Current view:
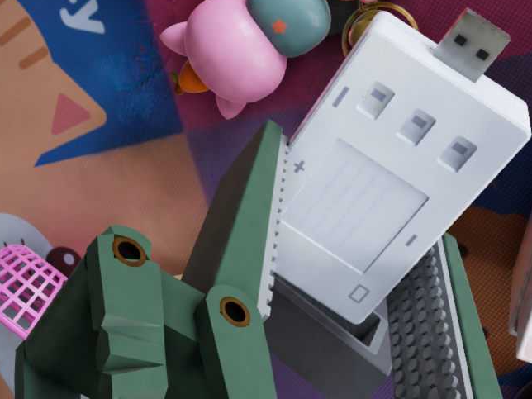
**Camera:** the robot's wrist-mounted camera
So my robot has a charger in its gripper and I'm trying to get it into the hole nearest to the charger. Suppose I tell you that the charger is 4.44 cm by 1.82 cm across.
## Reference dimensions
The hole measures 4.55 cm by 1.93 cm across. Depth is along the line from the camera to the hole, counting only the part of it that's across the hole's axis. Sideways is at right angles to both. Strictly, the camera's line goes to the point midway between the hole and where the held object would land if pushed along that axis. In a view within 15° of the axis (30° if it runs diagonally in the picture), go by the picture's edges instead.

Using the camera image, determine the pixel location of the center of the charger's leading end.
[297, 266]

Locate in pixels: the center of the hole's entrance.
[318, 288]

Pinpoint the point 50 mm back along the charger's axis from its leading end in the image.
[398, 138]

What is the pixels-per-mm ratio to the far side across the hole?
1.6

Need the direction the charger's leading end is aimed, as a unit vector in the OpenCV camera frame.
[-0.47, 0.72, 0.51]

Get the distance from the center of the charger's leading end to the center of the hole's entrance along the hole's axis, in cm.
1.57 cm

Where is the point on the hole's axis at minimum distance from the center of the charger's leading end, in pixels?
[344, 254]

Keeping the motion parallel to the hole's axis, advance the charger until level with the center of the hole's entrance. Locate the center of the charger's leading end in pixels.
[270, 303]

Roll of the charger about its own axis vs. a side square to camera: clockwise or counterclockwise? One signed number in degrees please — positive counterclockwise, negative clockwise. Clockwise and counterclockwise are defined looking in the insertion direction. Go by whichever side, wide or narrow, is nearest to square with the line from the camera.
10

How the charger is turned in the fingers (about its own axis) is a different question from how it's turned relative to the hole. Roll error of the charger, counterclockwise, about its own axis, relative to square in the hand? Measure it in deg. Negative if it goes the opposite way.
-11

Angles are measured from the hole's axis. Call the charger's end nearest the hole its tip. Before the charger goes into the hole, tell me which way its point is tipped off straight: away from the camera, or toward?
Away

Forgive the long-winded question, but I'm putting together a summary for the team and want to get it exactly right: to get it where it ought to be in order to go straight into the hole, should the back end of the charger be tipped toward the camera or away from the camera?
Away

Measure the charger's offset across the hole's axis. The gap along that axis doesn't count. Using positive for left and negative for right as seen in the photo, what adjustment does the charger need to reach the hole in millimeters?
-8.8 mm

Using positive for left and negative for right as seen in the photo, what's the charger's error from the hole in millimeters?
+8.8 mm

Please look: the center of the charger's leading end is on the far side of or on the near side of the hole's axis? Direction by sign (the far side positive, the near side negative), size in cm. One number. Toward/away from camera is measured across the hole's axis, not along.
-2.37

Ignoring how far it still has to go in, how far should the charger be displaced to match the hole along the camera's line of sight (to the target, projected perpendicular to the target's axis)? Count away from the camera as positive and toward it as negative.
+23.7 mm

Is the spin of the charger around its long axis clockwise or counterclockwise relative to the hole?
Counterclockwise
